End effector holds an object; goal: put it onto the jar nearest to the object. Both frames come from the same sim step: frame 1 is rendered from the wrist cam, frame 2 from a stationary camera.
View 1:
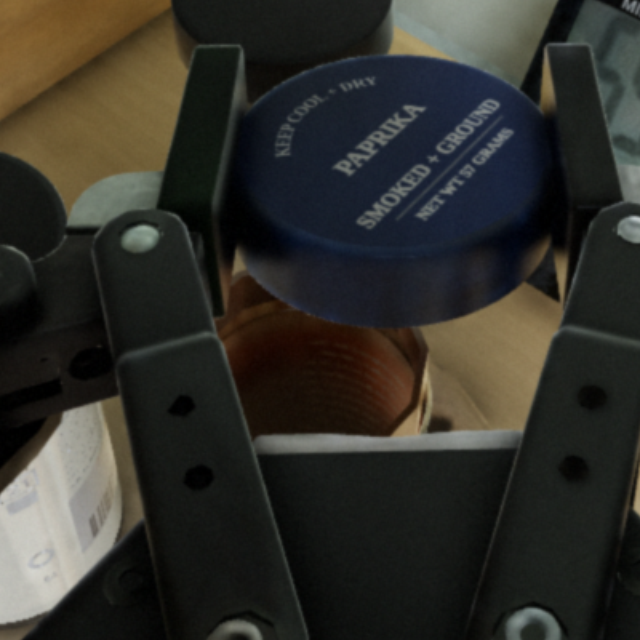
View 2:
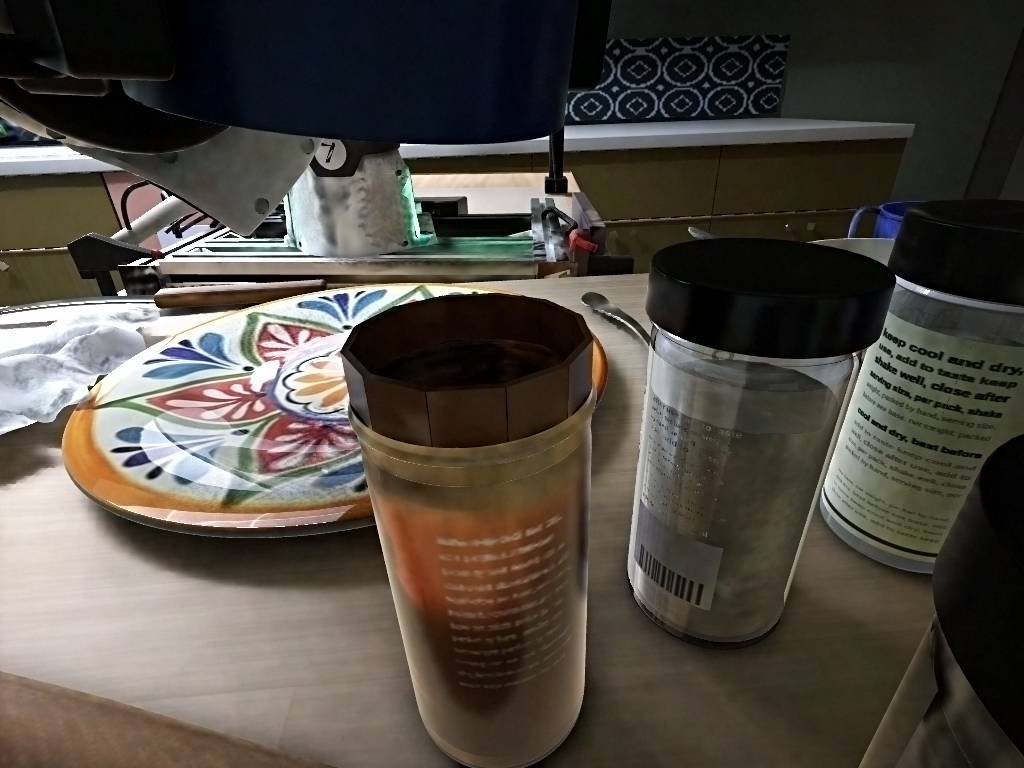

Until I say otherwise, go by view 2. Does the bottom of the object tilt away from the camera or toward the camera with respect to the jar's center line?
Away
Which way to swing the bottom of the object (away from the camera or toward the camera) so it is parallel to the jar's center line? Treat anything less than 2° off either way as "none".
Toward
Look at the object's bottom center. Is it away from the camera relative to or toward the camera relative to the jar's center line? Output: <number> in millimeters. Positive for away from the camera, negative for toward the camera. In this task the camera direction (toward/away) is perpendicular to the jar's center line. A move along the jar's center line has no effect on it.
-10.3
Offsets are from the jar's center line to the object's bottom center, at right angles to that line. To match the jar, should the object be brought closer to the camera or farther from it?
Farther
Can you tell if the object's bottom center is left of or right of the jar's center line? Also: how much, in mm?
11.4 mm left
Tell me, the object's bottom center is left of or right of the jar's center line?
Left
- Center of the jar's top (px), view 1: (301, 357)
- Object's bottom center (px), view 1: (393, 211)
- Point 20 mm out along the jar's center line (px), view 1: (298, 287)
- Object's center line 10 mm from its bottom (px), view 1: (393, 160)
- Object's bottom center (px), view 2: (364, 101)
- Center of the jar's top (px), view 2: (468, 332)
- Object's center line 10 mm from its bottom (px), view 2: (360, 3)
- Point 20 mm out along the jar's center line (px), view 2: (459, 216)
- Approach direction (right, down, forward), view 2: [0.03, 0.88, 0.47]
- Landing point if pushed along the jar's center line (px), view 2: (402, 363)
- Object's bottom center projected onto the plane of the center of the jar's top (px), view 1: (390, 346)
